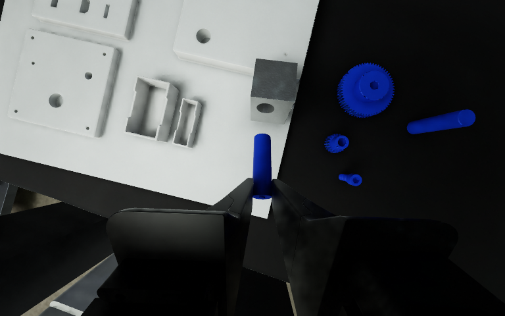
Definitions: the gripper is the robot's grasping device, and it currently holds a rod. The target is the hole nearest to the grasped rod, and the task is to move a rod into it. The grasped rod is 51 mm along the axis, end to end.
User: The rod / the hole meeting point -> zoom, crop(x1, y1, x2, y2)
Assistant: crop(210, 60, 360, 210)
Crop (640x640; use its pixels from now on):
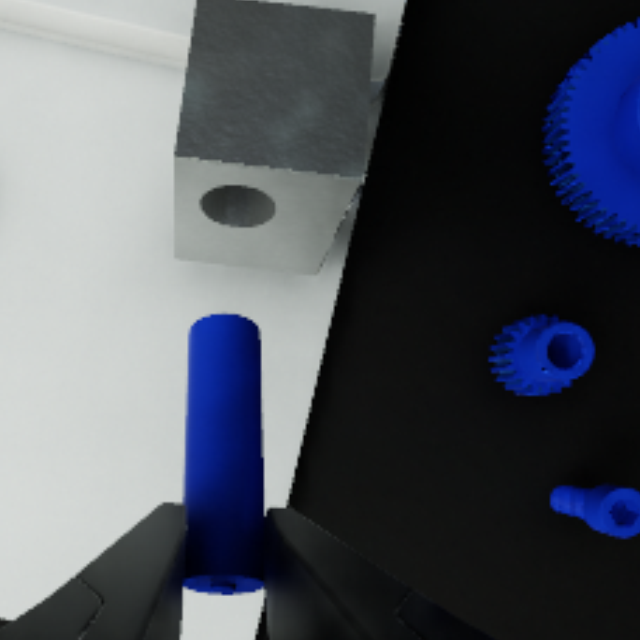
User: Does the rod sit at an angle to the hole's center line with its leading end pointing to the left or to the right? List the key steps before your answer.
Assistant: Leading end at (224, 331)
50 mm back along its center line: (222, 586)
If it were straight, that would be at (193, 590)
The difference has a component of 26.7 px to the right
At about 5.8 px/mm, that's 26.7 / 5.8 = 4.6 mm
Its back end leans asin(4.6 / 50) = 5° that way, so its leading end points to the left
Final answer: left
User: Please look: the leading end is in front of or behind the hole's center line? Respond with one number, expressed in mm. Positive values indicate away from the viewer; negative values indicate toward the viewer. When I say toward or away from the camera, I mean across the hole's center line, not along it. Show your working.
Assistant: Leading end at (224, 331), hole at (237, 207)
Gap along the axis ≈ 33.4 mm
Pushed straight in, it lands at (241, 182)
Its miss has a component of 25.4 px toward the viewer
Scale that way ≈ 2.58 px/mm
Offset = 25.4 / 2.58 = 9.8 mm
Final answer: -9.8
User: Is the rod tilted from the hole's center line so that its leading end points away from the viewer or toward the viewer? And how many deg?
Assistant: away, 13°
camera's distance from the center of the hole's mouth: 15.6 cm
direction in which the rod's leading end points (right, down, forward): [0.03, -0.89, 0.45]
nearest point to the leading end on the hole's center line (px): (221, 348)
